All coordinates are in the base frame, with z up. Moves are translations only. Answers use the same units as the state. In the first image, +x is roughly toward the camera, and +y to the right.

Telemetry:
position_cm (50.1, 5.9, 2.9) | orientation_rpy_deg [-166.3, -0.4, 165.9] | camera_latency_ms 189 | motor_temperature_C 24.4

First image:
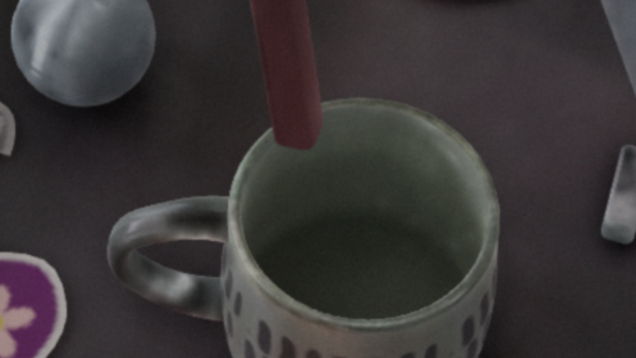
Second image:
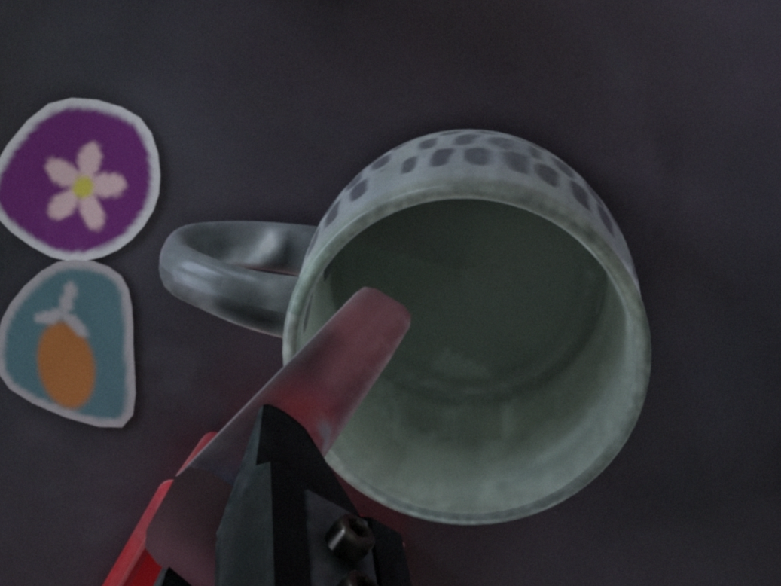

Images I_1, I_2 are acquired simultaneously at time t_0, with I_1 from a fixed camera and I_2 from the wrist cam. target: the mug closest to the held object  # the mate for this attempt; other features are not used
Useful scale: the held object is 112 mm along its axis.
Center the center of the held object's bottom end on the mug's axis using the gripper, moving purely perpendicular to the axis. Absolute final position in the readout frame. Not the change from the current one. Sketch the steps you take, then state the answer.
Now at (50.1, 5.9, 2.9)
Move by (1.0, 2.6, 0.0)
x: 50.1 + 1.0 = 51.1
y: 5.9 + 2.6 = 8.5
z: 2.9 + 0.0 = 2.9
Answer: (51.1, 8.5, 2.9)
